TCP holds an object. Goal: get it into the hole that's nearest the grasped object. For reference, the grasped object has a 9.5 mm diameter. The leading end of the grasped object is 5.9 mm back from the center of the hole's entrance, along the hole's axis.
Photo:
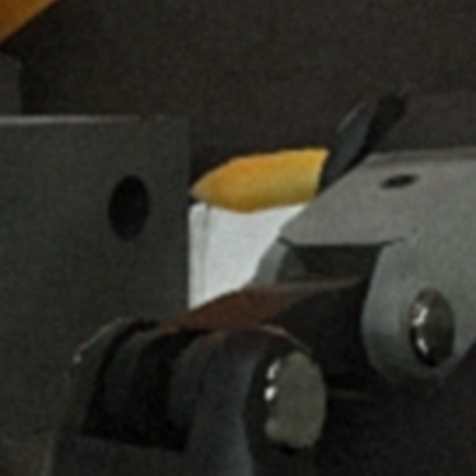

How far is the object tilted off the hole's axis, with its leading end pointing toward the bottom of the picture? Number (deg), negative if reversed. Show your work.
Leading end at (189, 193)
20 mm back along its center line: (283, 179)
If it were straight, that would be at (286, 198)
The difference has a component of 18.8 px toward the top of the picture
At about 6.05 px/mm, that's 18.8 / 6.05 = 3.1 mm
Its back end leans asin(3.1 / 20) = 9° that way, so its leading end points toward the bottom of the picture
Answer: 9

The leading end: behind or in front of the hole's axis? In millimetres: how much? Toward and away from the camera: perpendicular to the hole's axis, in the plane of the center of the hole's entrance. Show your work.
Leading end at (189, 193), hole at (129, 208)
Gap along the axis ≈ 5.9 mm
Pushed straight in, it lands at (163, 191)
Its miss has a component of 32.3 px away from the viewer
Scale that way ≈ 3.44 px/mm
Offset = 32.3 / 3.44 = 9.4 mm
Answer: Behind, 9.4 mm
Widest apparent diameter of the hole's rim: 67 px
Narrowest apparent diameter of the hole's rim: 41 px
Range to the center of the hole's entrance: 18.3 cm
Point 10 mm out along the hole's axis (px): (176, 211)
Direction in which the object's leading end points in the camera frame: [-0.79, 0.21, 0.57]
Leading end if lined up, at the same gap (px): (156, 210)
